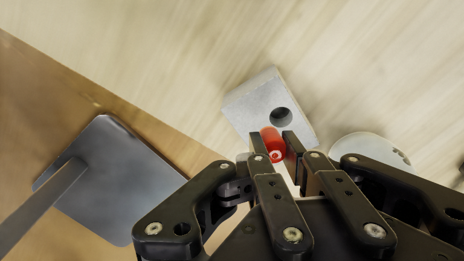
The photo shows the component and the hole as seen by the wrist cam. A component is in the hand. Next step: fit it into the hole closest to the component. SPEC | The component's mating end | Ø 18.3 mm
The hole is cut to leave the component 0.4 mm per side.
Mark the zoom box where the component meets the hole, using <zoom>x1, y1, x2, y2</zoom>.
<zoom>220, 90, 320, 190</zoom>
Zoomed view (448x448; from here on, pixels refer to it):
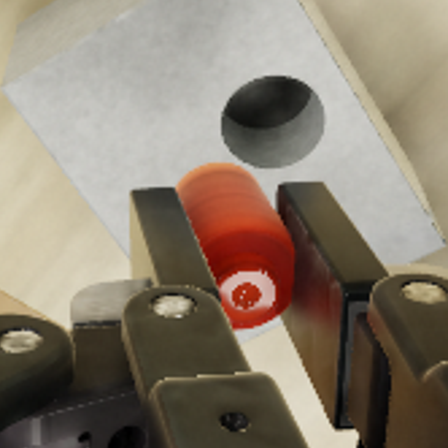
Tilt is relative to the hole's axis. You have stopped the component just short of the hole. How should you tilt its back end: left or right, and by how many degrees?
Left, 6°
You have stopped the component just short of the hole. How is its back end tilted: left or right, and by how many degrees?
Right, 6°
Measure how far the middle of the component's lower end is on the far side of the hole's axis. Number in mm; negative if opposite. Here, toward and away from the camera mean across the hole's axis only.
1
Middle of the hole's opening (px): [272, 123]
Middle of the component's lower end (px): [215, 202]
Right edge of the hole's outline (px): [325, 113]
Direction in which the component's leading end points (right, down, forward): [-0.03, -0.47, 0.88]
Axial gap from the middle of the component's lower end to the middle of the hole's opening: 24 mm
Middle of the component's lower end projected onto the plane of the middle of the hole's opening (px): [208, 138]
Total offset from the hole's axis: 12 mm
